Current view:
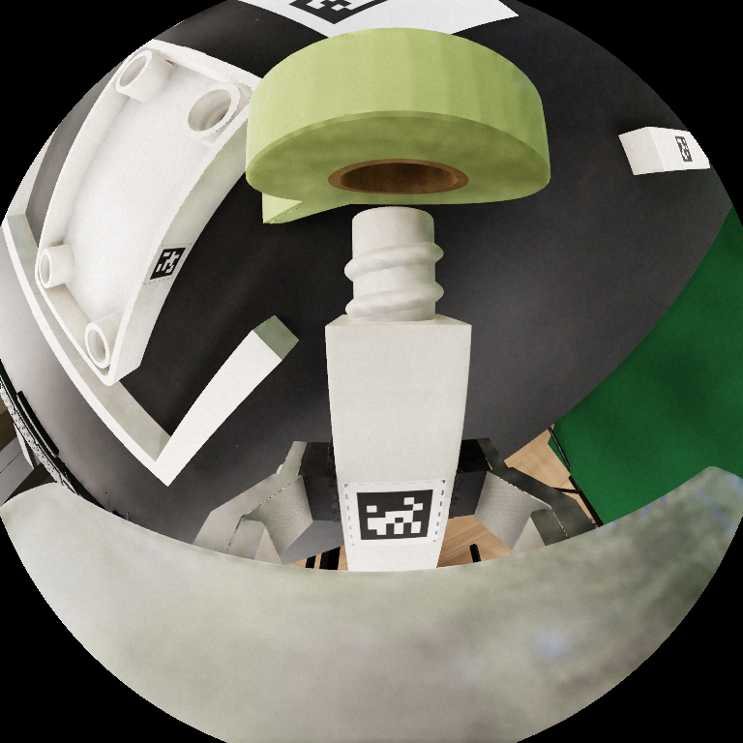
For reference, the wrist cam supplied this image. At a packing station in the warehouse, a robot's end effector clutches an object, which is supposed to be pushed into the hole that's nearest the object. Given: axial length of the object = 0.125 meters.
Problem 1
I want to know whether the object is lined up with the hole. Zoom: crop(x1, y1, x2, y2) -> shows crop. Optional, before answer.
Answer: crop(180, 140, 600, 560)
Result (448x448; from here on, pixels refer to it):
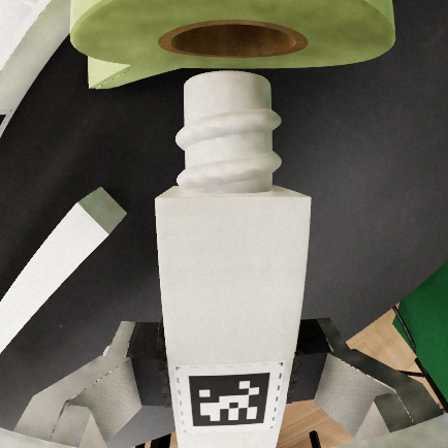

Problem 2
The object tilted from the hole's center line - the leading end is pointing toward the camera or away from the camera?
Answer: away

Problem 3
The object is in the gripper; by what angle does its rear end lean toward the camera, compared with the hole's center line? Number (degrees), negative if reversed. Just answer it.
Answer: +8

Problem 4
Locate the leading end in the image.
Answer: [227, 82]

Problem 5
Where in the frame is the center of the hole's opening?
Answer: [233, 43]

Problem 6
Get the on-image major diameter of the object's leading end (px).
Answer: 87 px

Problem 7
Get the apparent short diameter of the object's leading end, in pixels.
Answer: 23 px

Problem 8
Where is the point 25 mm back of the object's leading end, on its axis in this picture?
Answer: [229, 185]

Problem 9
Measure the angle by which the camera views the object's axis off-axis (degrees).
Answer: 74°

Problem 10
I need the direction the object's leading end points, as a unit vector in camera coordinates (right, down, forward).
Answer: [-0.02, -0.96, -0.28]

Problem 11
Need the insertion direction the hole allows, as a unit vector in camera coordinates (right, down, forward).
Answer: [-0.02, -0.91, -0.41]

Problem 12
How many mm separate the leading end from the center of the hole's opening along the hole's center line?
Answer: 9.9 mm

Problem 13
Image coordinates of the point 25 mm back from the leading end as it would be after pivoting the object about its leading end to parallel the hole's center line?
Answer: [227, 183]

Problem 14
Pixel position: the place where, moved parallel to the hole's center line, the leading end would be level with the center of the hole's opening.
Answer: [226, 43]
